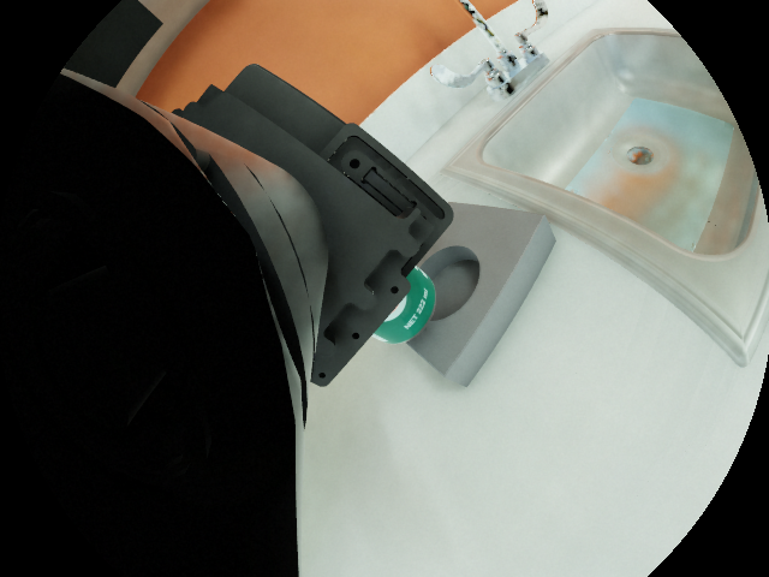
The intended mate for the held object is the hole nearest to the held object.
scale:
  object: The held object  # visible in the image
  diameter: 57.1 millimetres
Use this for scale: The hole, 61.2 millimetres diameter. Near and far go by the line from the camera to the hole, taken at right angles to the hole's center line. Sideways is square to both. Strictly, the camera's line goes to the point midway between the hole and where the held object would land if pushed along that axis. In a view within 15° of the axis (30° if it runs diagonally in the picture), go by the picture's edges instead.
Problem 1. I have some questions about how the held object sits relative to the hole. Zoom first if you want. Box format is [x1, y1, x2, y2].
[300, 190, 550, 440]
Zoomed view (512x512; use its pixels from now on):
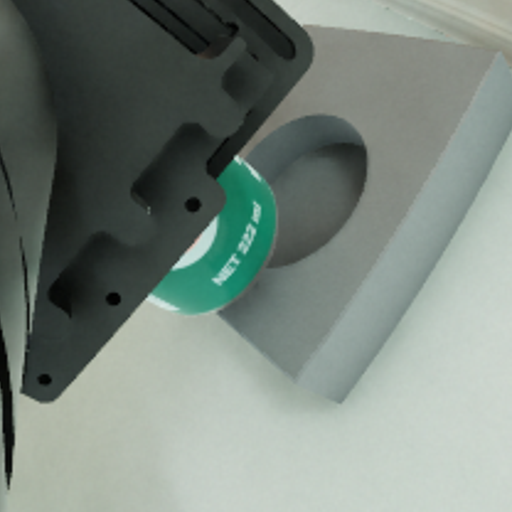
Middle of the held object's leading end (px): [222, 248]
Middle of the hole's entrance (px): [289, 186]
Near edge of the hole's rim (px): [345, 223]
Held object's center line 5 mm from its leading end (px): [213, 242]
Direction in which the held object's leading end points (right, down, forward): [0.69, 0.47, 0.56]
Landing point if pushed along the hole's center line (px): [224, 249]
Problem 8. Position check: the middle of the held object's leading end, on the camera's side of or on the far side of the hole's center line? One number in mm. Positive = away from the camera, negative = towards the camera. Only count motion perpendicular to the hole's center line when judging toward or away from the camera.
7.2
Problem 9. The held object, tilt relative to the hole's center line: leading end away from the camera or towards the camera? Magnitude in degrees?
Away, 0.6°
